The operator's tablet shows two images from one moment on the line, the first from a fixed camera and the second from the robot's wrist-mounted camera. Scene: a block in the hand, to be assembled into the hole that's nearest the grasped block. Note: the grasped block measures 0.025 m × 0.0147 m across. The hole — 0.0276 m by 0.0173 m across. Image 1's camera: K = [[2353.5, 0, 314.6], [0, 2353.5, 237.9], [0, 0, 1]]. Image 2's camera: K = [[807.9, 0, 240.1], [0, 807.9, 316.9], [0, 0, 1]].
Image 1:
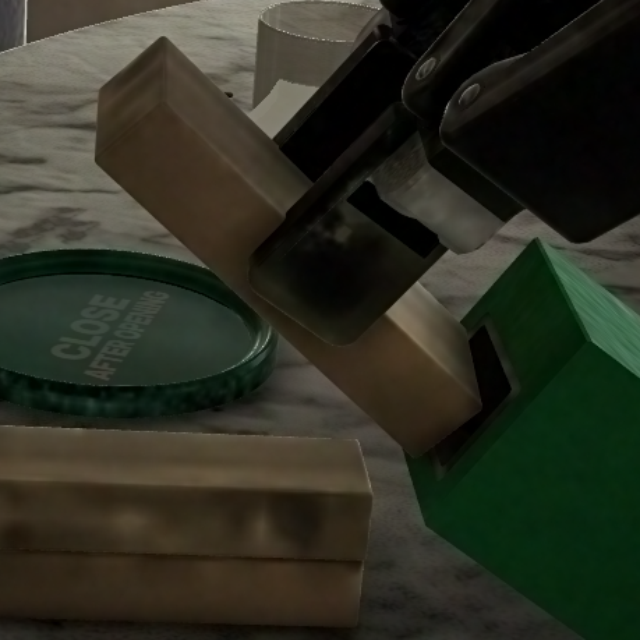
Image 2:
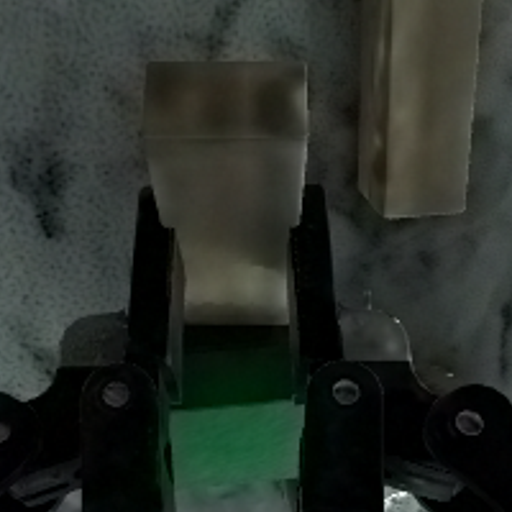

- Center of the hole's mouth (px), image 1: x=463, y=393
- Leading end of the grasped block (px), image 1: x=442, y=393
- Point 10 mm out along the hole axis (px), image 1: x=418, y=360
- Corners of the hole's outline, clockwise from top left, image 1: x=484, y=323, x=512, y=390, x=441, y=468, x=418, y=396
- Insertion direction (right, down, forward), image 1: [0.77, 0.57, 0.30]
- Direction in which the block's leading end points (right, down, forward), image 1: [0.66, 0.63, 0.40]
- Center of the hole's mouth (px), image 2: x=229, y=311
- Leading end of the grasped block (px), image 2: x=237, y=296
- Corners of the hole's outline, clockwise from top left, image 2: x=167, y=285, x=280, y=276, x=291, y=338, x=174, y=348
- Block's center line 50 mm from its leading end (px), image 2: x=230, y=186
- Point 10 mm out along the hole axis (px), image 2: x=230, y=289
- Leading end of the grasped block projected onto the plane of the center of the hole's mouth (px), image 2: x=236, y=301
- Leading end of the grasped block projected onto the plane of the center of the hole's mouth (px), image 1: x=450, y=400

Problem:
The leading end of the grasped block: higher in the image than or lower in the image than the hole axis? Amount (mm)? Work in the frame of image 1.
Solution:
Lower, 2.1 mm

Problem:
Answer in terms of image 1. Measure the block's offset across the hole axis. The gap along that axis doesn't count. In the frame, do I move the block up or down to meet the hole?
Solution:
up

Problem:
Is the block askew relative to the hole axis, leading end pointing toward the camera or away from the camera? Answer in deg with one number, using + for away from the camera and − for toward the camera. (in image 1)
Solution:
7

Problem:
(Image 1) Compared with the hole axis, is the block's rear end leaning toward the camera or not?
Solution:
Yes

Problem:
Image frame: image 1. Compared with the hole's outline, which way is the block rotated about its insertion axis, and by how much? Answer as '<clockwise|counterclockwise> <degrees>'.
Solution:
clockwise 8

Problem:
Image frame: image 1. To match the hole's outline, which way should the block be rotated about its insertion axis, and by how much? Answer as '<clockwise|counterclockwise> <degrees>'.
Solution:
counterclockwise 8

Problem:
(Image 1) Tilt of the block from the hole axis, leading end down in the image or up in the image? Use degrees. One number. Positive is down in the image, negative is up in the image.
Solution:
6

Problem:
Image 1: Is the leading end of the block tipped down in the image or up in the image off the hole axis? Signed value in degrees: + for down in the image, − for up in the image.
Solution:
6

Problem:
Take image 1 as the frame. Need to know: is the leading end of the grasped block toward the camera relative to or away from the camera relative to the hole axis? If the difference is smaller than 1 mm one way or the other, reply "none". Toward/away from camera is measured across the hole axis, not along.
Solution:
Away

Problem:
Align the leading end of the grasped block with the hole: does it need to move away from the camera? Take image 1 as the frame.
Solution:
No
